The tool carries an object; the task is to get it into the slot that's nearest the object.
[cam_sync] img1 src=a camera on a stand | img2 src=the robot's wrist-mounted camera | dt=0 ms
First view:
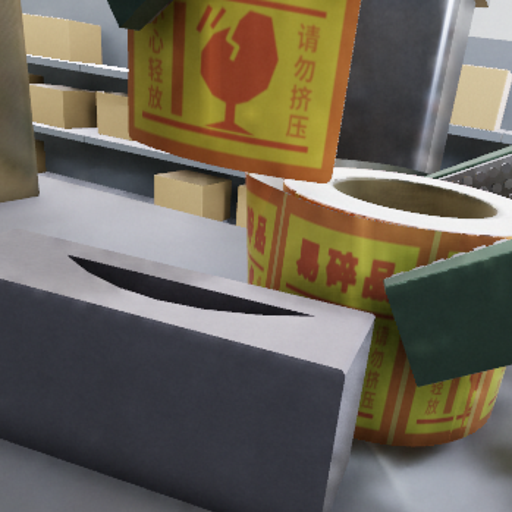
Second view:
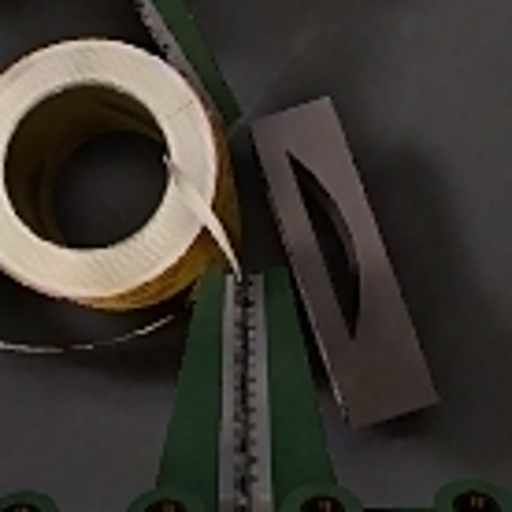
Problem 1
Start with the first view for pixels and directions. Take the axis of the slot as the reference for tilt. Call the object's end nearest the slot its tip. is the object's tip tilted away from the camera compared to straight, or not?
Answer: yes
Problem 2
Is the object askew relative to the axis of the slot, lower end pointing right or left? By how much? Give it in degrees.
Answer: 1 degree left
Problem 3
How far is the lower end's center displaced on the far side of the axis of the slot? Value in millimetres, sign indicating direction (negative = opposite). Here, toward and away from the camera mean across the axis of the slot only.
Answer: 29.4
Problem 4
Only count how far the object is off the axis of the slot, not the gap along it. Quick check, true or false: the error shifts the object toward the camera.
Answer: False
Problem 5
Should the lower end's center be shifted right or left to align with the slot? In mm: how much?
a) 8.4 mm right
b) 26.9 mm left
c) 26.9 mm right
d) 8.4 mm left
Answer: d
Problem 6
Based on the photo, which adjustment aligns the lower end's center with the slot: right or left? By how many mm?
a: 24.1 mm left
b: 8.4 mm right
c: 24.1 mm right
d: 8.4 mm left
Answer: d
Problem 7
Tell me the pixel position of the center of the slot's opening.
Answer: (171, 291)
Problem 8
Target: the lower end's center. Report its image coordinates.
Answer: (218, 162)
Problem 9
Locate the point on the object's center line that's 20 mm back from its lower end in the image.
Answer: (224, 67)
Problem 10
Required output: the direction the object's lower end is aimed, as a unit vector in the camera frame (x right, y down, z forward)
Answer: [-0.16, 0.89, 0.42]
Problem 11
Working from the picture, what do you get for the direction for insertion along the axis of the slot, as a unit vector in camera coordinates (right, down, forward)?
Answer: [-0.14, 0.91, 0.38]
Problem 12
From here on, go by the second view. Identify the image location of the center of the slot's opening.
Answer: (334, 239)
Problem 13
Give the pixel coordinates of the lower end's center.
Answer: (230, 296)
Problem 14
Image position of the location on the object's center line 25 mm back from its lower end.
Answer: (225, 285)
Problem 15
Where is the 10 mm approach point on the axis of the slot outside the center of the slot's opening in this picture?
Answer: (336, 234)
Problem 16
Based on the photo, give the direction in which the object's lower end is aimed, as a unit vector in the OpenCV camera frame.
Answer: [0.08, 0.20, 0.98]
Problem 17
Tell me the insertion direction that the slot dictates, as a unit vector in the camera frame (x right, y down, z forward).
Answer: [0.09, 0.16, 0.98]
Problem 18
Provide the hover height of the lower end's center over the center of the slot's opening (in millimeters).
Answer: 19.4
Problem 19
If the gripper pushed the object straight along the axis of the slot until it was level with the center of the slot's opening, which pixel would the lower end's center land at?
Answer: (234, 301)
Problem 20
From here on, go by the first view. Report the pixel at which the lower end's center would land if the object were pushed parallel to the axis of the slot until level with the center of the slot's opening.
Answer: (214, 244)
